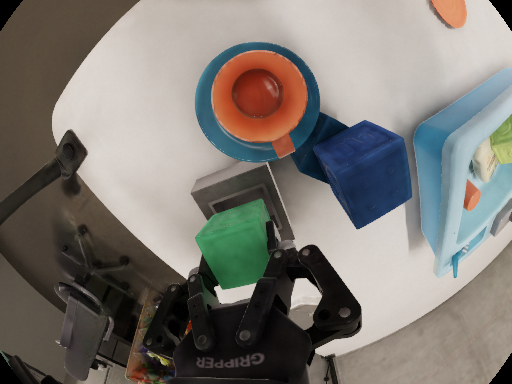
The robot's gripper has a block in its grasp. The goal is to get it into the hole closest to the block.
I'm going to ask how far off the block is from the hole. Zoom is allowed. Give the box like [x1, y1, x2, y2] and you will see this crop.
[160, 160, 320, 320]
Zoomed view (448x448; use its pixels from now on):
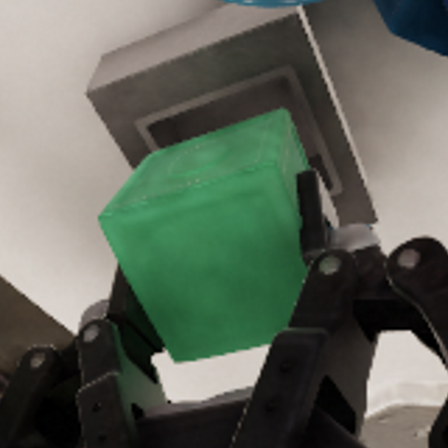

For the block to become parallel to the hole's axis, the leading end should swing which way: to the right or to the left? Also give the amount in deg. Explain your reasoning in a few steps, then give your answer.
Leading end at (242, 198)
50 mm back along its center line: (218, 269)
If it were straight, that would be at (243, 308)
The difference has a component of 23.9 px to the left
At about 3.51 px/mm, that's 23.9 / 3.51 = 6.8 mm
Its tail end leans asin(6.8 / 50) = 8° that way, so its leading end points to the right
Answer: left, 8°

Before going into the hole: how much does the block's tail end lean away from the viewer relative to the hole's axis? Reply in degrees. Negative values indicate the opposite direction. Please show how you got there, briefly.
If it were straight, the block would be seen about 41° from end-on
It's seen about 25° from end-on
Its tail end leans 41 - 25 = 16° toward the viewer, so its leading end points away from the viewer
Answer: -16

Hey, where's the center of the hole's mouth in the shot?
(243, 159)

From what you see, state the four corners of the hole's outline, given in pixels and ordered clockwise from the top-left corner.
(144, 125), (286, 74), (334, 188), (208, 228)

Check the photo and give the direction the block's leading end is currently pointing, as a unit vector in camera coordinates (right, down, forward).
[0.09, -0.22, 0.97]

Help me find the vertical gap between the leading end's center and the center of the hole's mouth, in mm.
22.1 mm

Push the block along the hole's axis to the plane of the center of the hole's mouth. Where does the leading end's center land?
(242, 161)
